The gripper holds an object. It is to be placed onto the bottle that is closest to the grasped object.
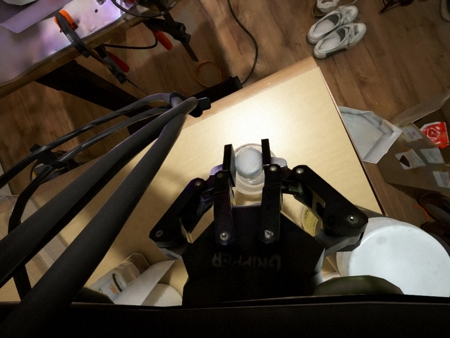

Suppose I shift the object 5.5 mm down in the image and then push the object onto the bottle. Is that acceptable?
Not yet. Swing the object's tail end 5° right and 15° down in the image, pivoting on its leading end. Then make that move, and slide it straight on.
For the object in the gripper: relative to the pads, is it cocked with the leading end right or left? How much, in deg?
0°
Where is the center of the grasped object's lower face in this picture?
[249, 163]
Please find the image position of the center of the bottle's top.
[250, 169]
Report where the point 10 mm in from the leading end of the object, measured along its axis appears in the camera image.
[248, 160]
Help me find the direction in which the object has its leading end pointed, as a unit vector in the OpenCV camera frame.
[0.23, 0.25, 0.94]
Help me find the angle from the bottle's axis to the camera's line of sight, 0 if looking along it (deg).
2°
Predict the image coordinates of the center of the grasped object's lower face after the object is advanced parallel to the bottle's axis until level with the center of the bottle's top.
[250, 163]
